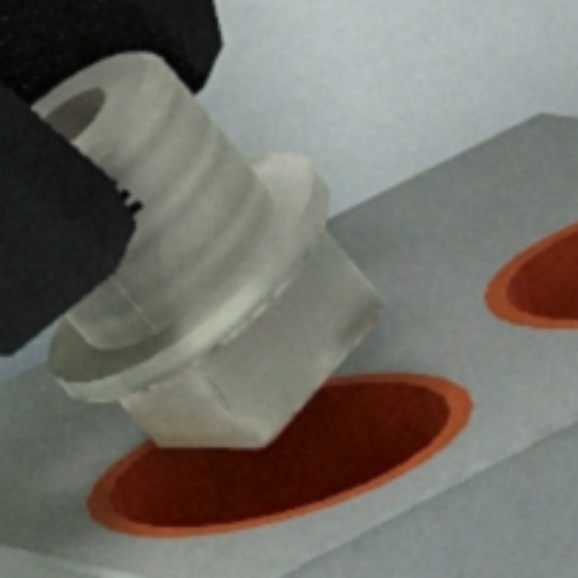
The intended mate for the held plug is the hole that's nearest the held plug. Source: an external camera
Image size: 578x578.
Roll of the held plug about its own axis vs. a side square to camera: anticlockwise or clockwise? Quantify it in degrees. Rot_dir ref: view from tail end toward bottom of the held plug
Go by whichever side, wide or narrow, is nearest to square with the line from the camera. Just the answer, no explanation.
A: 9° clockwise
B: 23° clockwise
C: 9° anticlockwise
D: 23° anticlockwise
D

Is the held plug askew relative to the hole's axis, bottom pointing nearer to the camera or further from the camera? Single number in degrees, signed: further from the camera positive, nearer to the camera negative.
5

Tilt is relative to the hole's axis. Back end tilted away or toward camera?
toward

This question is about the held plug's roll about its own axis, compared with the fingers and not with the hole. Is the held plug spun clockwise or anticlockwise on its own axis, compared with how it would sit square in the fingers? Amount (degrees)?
30° clockwise

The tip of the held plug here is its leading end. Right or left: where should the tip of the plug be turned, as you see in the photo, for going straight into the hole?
left

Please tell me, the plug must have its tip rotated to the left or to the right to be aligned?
To the left.

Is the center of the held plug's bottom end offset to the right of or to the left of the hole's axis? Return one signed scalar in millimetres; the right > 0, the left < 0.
1.4

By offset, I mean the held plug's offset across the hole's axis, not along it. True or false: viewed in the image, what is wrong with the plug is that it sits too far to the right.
True

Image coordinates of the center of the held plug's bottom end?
(275, 379)

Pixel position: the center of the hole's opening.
(279, 453)

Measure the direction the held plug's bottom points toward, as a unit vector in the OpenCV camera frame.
[0.62, 0.72, 0.31]

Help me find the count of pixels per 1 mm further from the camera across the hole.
3.9

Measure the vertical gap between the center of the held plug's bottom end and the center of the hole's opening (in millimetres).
6.0

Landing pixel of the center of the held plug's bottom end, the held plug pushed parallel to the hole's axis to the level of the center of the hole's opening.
(294, 446)
